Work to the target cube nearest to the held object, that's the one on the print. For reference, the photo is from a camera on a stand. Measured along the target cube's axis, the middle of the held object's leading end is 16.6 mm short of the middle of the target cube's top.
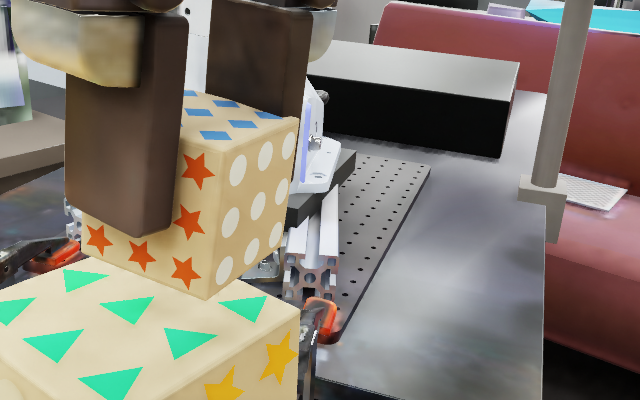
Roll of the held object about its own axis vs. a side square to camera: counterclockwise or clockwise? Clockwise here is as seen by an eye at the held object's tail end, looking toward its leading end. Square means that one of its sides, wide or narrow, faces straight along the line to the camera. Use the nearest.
clockwise
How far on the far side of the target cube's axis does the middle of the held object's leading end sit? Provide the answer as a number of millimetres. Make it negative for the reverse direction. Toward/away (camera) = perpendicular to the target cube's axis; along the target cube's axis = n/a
-7.1
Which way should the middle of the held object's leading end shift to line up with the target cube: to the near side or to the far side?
far side
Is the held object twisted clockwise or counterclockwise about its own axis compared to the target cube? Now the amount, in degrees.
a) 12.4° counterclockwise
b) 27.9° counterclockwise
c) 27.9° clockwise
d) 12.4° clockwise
a
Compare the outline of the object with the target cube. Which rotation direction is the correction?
Clockwise
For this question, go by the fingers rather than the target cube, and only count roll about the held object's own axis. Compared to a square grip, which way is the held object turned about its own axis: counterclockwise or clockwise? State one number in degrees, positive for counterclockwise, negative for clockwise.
11.0
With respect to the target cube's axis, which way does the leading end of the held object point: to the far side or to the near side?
far side
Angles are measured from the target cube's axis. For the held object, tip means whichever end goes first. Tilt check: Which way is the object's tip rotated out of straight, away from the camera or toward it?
The tip is rotated 1.8° away from the camera.
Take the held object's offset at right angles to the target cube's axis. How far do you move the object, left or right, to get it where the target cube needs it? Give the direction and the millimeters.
12.4 mm left
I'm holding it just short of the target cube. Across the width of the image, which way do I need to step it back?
To the left.
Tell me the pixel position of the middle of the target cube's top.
[128, 306]
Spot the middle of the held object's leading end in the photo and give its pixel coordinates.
[186, 250]
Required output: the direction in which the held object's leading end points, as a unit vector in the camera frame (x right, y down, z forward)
[-0.15, 0.92, 0.37]
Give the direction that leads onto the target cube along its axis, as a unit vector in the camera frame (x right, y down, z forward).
[-0.07, 0.93, 0.36]
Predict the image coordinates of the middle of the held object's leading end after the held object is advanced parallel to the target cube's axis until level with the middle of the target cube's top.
[186, 319]
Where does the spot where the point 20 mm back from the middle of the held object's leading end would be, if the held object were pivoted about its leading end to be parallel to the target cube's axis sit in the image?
[186, 159]
